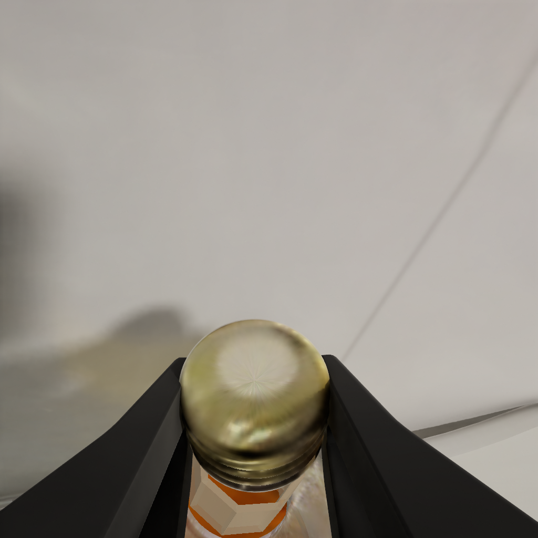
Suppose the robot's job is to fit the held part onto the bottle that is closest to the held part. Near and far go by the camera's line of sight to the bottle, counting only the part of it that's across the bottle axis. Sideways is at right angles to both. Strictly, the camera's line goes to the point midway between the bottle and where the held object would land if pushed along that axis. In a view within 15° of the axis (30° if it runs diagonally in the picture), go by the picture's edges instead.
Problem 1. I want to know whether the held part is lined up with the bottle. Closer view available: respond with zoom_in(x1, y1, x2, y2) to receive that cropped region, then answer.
zoom_in(130, 258, 410, 538)
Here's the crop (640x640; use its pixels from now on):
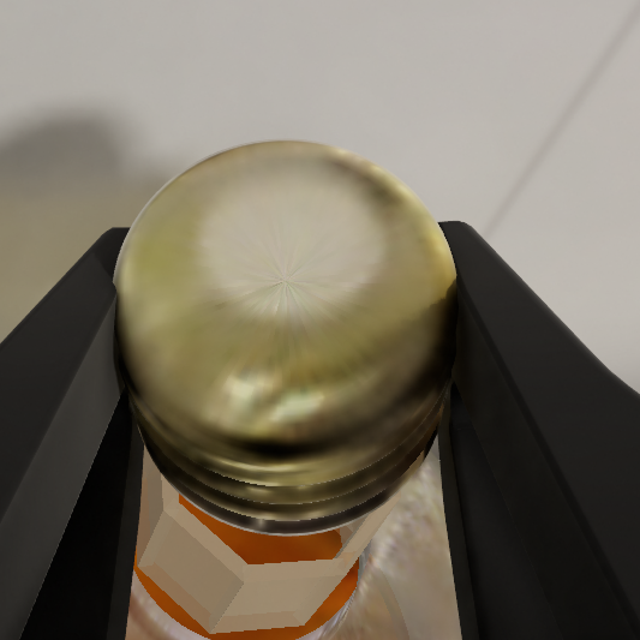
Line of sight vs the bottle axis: 26.3°
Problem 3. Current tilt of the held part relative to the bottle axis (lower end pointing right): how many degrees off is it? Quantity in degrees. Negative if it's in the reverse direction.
9.2
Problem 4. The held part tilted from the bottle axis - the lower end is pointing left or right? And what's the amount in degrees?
Right, 9.2°
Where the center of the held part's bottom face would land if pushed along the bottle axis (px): (278, 392)
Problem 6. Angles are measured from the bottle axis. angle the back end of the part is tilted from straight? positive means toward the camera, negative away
+11.4°
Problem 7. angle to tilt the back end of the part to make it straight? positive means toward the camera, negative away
-11.4°
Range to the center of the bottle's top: 11.8 cm
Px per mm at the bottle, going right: 11.1
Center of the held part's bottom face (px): (289, 371)
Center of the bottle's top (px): (280, 454)
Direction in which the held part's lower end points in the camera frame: [-0.03, 0.59, 0.80]
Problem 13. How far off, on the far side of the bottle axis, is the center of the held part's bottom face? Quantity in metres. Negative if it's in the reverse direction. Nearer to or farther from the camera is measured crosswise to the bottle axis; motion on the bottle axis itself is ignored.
0.0051
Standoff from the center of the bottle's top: 0.0045 m
